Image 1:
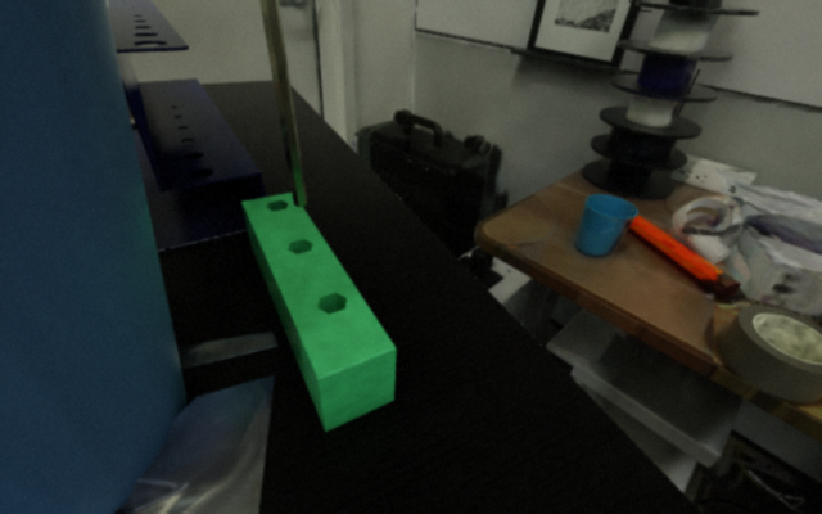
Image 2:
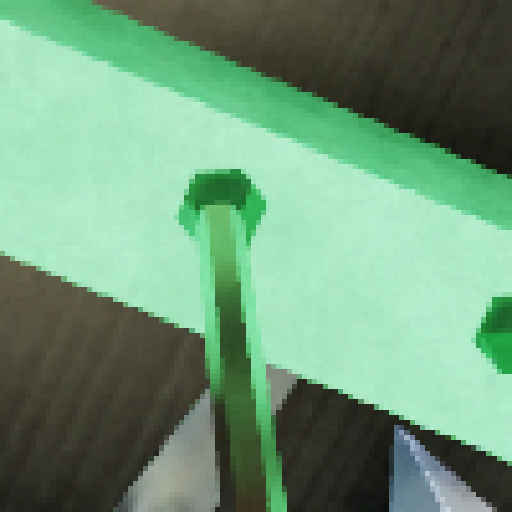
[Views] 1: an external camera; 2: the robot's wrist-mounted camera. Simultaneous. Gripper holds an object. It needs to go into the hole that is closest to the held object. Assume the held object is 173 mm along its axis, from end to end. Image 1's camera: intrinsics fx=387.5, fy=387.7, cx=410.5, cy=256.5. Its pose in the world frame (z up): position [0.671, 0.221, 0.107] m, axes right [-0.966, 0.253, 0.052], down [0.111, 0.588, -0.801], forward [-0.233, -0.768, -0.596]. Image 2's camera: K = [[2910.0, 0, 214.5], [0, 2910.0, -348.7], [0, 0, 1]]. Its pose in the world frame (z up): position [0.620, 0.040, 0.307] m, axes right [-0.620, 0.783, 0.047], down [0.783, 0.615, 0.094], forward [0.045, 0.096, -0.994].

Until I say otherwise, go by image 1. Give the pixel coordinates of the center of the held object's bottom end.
[300, 205]

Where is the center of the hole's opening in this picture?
[300, 246]

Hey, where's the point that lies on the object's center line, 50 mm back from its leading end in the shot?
[284, 39]

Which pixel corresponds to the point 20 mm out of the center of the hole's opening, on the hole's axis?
[293, 196]

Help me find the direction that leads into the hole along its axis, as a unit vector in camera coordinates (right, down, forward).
[-0.05, 0.80, 0.60]

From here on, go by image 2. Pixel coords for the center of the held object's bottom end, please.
[219, 222]

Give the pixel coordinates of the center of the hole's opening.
[222, 210]

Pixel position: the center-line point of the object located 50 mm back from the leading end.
[254, 390]

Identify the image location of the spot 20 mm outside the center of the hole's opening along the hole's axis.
[232, 271]

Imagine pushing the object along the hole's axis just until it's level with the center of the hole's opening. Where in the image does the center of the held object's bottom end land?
[211, 178]

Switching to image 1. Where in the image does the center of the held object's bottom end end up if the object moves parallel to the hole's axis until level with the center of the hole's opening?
[305, 241]

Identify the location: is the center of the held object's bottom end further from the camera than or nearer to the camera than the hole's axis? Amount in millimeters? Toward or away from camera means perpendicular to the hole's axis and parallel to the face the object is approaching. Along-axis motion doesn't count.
Further, 2.8 mm

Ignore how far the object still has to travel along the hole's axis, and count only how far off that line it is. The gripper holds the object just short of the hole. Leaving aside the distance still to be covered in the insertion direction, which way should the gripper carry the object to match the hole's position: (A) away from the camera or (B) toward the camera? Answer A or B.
B

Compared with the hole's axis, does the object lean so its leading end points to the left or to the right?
Left

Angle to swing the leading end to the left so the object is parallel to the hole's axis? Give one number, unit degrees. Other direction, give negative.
-2
